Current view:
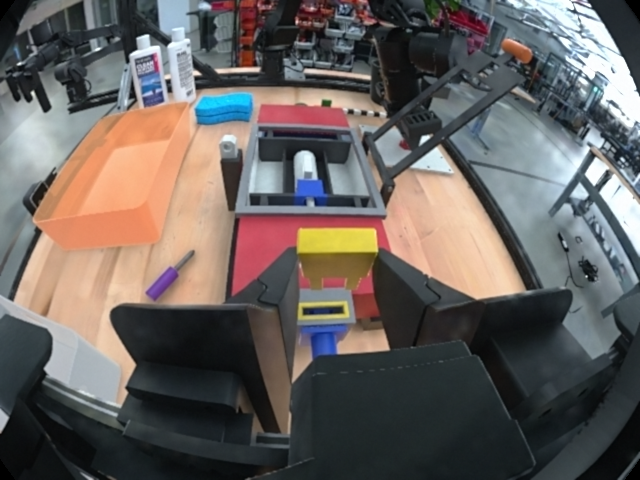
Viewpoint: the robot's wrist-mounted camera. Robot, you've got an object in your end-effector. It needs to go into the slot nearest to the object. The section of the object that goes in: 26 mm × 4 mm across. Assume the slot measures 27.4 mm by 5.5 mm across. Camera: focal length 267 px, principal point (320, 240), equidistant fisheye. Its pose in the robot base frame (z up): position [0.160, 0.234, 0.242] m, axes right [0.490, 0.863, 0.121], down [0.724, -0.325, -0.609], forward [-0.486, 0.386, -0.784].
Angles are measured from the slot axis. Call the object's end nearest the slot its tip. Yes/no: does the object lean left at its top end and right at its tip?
yes
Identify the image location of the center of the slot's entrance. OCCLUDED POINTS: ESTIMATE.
(323, 310)
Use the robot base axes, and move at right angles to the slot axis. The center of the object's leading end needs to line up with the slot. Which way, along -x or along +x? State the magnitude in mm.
0.6 mm +x
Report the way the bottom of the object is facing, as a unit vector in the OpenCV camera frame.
[0.02, 0.47, 0.88]
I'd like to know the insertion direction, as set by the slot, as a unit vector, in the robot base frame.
[0.00, 0.00, -1.00]
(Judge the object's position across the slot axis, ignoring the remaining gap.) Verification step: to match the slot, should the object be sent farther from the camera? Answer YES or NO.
NO
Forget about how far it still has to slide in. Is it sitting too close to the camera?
No
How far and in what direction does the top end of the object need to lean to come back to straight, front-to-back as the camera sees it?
12° away from the camera
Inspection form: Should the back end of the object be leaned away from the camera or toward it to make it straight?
The back end should be leaned 12° away from the camera.
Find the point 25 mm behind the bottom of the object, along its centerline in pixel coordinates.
(334, 273)
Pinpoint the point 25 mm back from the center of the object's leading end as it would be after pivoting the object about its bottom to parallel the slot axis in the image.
(341, 266)
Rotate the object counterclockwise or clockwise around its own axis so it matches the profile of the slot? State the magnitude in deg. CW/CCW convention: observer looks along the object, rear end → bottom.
5 degrees counterclockwise
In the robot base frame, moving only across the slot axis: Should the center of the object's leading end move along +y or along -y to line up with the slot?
-y
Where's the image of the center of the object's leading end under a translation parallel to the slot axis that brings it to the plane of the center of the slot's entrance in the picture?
(326, 307)
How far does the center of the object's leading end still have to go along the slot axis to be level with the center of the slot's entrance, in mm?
28.0 mm
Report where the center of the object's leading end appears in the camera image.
(333, 288)
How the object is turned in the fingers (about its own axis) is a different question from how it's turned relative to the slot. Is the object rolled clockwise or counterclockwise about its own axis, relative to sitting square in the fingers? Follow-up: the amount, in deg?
2 degrees clockwise
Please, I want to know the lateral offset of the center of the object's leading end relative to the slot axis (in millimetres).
2.9
